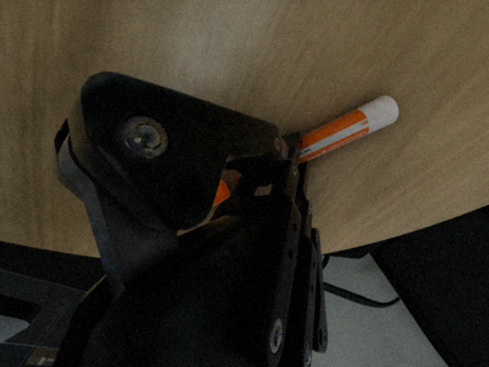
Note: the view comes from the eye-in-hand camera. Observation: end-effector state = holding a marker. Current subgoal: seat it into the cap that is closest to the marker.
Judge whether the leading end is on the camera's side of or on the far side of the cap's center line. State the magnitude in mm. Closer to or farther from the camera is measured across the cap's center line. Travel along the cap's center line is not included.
Can't tell exactly from this view: probably between 7.0 mm to the camera's side and 4.0 mm to the far side. A closer look or another angle would help.
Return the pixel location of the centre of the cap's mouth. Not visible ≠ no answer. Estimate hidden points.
(224, 188)
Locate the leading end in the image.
(234, 181)
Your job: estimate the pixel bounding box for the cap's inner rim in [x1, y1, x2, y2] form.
[220, 180, 228, 196]
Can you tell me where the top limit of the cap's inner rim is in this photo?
(221, 180)
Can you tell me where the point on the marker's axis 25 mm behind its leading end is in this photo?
(263, 167)
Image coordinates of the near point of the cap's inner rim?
(222, 189)
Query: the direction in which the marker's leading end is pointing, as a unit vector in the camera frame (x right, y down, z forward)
[-0.89, 0.42, 0.19]
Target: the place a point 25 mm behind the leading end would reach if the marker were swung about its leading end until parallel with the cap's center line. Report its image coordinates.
(263, 167)
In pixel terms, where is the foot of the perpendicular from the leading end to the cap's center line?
(234, 183)
